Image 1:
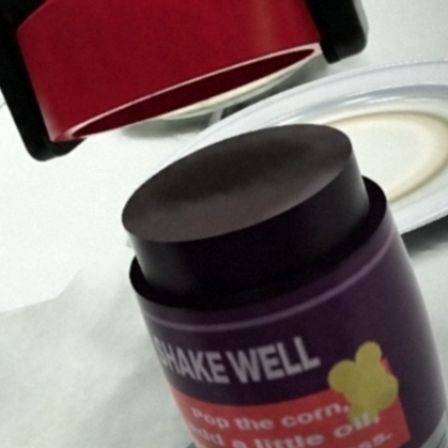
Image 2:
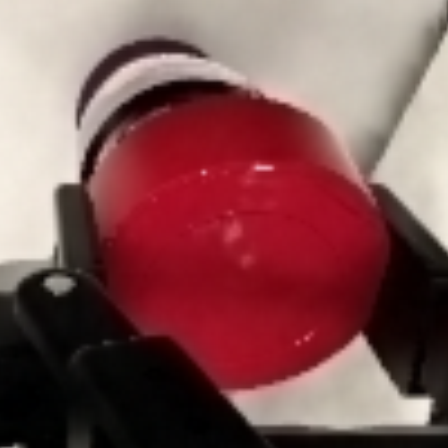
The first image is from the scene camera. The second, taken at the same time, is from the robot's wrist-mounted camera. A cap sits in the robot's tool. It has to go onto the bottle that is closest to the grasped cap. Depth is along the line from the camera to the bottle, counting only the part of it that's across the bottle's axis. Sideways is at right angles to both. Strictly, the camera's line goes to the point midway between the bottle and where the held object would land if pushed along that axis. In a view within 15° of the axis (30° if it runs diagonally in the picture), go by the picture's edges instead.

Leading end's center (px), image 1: (190, 95)
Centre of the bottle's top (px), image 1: (231, 178)
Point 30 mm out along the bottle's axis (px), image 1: (174, 22)
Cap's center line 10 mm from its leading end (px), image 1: (171, 39)
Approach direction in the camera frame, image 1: [0.39, 0.85, 0.35]
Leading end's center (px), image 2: (217, 215)
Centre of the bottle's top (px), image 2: (198, 205)
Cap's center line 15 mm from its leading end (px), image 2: (233, 269)
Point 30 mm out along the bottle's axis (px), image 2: (220, 250)
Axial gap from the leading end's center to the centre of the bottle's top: 18 mm
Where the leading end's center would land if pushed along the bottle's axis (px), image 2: (204, 191)
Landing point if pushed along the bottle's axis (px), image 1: (224, 187)
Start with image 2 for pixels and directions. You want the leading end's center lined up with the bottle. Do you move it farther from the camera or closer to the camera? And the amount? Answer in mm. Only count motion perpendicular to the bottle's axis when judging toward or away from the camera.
2 mm farther
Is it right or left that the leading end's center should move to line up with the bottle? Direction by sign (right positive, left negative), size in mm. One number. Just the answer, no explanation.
-2
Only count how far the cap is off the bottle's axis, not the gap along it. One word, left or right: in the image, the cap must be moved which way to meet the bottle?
left
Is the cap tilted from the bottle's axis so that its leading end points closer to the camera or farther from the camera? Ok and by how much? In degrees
20° closer
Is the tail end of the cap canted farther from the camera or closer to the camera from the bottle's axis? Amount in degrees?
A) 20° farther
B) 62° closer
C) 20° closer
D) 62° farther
A
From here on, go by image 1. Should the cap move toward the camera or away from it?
away
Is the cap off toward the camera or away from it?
toward
